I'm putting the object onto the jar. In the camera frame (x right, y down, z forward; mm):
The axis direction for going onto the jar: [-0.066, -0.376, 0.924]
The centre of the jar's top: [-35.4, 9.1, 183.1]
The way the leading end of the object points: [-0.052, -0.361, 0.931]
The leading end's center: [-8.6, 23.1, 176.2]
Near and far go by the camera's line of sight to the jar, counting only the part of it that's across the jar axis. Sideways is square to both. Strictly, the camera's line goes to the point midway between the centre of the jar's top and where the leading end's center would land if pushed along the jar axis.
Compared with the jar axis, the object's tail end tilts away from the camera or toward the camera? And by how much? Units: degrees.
1° toward
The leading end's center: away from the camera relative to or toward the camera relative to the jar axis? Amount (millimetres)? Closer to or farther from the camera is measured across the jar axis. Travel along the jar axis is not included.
7 mm away
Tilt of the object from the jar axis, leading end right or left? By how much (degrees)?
1° right
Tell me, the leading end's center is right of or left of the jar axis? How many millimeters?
27 mm right
